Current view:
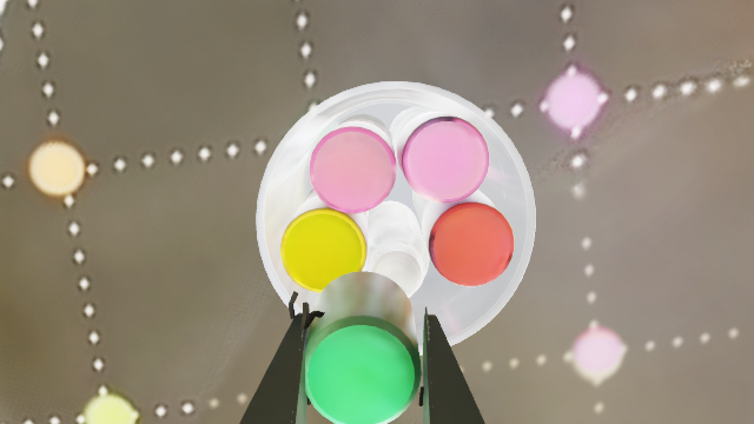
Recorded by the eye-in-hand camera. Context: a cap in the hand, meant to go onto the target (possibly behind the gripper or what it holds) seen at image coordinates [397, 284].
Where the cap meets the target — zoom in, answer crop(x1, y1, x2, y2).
crop(230, 224, 430, 424)
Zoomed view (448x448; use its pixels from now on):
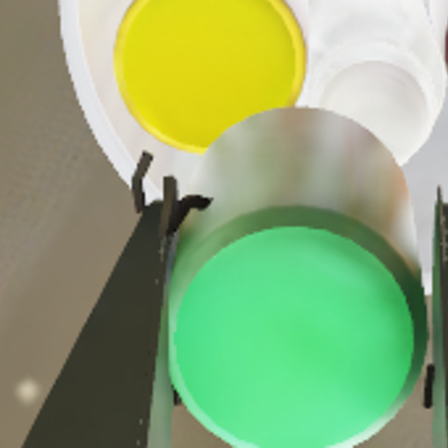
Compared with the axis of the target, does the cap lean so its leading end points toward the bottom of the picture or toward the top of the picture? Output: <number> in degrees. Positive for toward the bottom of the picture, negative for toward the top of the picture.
-3
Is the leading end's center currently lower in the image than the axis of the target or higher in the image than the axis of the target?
higher
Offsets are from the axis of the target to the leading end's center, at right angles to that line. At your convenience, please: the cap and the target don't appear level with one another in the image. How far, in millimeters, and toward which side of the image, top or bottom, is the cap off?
Toward the top, 2.0 mm
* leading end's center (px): [297, 216]
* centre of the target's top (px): [376, 135]
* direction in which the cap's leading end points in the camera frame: [-0.01, -0.20, 0.98]
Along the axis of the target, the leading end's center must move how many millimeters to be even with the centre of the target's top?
Unclear from nearly end-on: about 25 to 44 mm. A look from the side would help.
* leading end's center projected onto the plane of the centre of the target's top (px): [300, 113]
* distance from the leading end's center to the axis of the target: 7.0 mm
